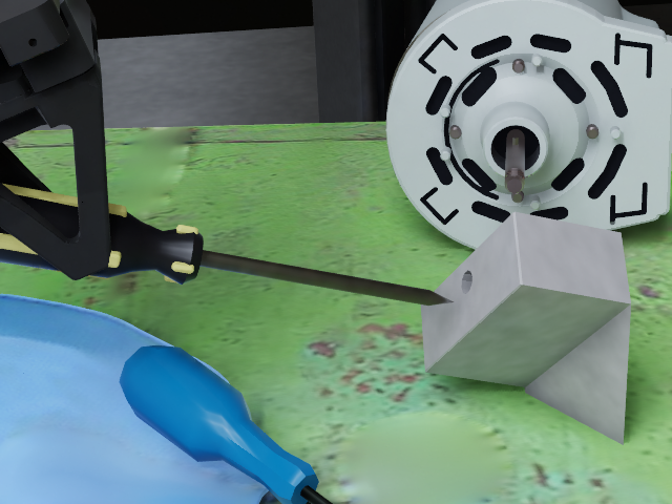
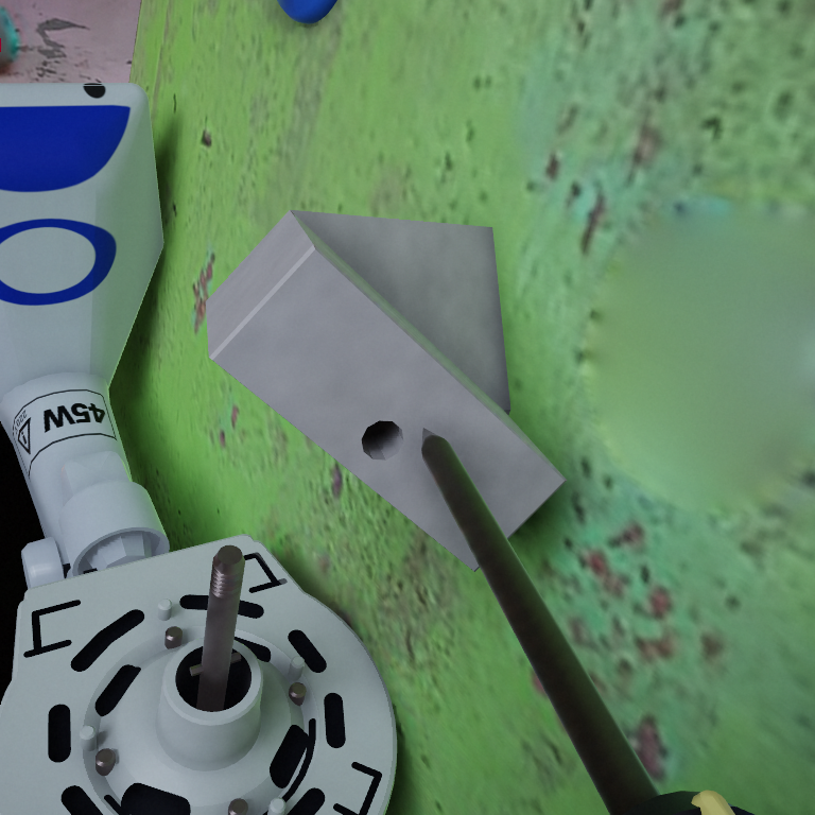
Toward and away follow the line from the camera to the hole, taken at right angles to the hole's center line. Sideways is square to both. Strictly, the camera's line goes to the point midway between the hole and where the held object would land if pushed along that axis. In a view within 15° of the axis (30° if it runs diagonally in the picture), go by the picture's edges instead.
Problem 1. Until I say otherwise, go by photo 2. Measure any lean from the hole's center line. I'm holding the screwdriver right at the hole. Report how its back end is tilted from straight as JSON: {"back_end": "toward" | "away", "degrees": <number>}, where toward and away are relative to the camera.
{"back_end": "away", "degrees": 5}
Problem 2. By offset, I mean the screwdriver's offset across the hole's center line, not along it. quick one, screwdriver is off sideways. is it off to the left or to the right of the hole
to the right
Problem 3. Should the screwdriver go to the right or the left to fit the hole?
It should go to the left.
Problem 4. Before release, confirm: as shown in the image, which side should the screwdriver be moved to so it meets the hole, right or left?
Left
